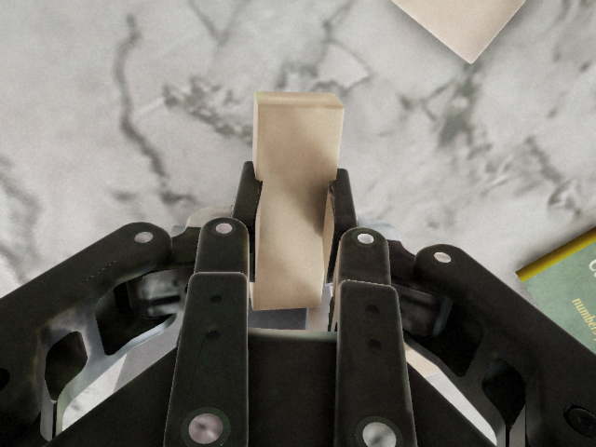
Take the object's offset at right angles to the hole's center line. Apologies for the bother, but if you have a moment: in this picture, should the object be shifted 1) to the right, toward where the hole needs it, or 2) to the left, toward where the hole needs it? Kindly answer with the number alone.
2
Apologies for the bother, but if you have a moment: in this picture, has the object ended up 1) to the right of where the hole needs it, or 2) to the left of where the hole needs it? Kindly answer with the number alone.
1
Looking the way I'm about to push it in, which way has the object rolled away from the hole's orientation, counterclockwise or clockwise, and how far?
Counterclockwise, 8°.
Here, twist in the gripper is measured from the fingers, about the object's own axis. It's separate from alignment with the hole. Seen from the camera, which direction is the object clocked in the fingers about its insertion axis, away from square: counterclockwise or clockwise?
counterclockwise
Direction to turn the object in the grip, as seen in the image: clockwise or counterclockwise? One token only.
clockwise
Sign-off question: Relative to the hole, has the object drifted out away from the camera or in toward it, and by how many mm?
Out away from the camera, 8.6 mm
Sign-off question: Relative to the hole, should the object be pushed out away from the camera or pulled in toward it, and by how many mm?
In toward the camera, 8.6 mm
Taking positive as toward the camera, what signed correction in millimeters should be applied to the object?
+8.6 mm
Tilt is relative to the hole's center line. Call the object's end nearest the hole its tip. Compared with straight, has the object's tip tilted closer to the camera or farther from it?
Closer to the camera.
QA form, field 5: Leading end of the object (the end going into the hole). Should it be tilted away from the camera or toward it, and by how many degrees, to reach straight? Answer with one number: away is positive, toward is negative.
2°
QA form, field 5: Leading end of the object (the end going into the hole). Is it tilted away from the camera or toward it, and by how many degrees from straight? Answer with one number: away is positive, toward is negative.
-2°
